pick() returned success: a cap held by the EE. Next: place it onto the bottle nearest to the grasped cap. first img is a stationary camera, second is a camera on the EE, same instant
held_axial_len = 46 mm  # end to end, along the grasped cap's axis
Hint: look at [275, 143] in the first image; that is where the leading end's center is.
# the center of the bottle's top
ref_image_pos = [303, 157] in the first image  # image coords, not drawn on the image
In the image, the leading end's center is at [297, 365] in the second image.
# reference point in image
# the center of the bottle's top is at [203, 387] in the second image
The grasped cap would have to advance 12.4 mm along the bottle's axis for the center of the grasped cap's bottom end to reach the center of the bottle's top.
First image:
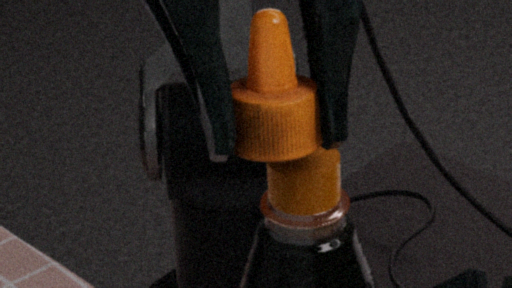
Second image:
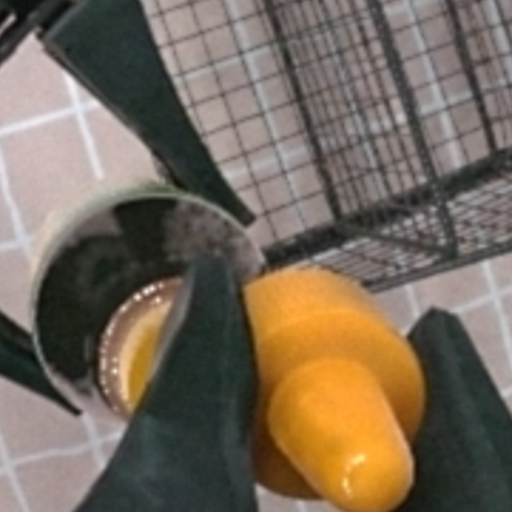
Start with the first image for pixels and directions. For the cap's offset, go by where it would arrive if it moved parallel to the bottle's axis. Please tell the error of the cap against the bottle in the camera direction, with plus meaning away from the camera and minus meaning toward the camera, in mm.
-10.7 mm

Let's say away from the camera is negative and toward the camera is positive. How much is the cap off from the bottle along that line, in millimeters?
+10.7 mm

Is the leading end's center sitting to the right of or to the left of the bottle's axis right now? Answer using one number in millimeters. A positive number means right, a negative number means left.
-9.3

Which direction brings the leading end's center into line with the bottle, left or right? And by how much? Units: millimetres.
right, 9.3 mm

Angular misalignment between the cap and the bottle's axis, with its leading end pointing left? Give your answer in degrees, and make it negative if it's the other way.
-1

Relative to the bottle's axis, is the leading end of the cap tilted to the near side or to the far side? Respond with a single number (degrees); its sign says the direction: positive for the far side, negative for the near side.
-7

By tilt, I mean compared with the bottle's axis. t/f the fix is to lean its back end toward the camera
true

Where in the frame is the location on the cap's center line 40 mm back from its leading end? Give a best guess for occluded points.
[269, 27]

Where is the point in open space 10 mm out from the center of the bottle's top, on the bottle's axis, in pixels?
[302, 131]

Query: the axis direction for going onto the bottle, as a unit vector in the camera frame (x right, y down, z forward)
[0.04, 0.86, 0.51]

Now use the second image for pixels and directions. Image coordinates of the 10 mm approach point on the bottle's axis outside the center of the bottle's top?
[213, 401]

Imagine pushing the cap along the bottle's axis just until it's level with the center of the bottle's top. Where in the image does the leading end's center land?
[279, 350]

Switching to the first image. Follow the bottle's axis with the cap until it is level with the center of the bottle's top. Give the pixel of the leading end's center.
[276, 174]

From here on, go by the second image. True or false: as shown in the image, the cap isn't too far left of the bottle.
True

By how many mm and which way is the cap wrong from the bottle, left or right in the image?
12.9 mm right

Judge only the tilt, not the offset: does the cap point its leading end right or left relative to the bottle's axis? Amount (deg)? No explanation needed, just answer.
right, 3°

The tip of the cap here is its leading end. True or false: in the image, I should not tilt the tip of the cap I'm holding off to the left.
False
